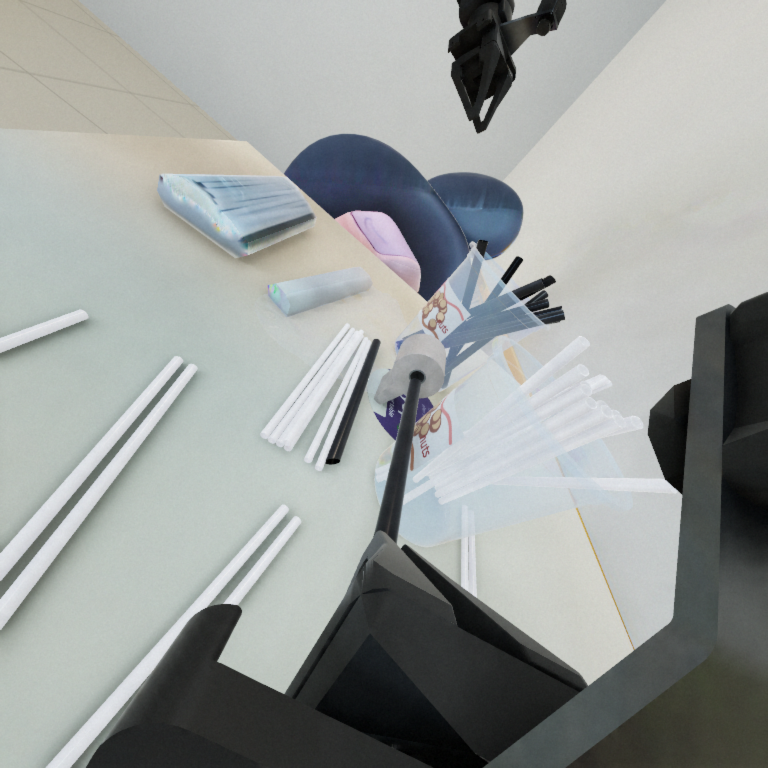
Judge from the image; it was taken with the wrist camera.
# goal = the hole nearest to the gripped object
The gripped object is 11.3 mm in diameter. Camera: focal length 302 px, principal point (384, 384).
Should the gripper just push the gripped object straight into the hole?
Not yet. Swing the gripped object's tail end 7° away from the camera, pivoting on its leading end. Then guide it straight in.
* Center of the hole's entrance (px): (417, 377)
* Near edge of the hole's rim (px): (418, 371)
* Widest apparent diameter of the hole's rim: 14 px
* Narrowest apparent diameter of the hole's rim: 12 px
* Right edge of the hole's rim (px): (424, 378)
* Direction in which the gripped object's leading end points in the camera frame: [0.17, -0.43, 0.88]
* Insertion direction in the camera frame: [0.21, -0.54, 0.82]
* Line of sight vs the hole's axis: 32°
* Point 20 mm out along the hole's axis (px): (414, 388)
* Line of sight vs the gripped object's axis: 26°
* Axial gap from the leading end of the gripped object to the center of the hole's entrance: 12.6 mm
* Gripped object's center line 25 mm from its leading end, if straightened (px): (411, 398)
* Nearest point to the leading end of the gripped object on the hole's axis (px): (415, 383)
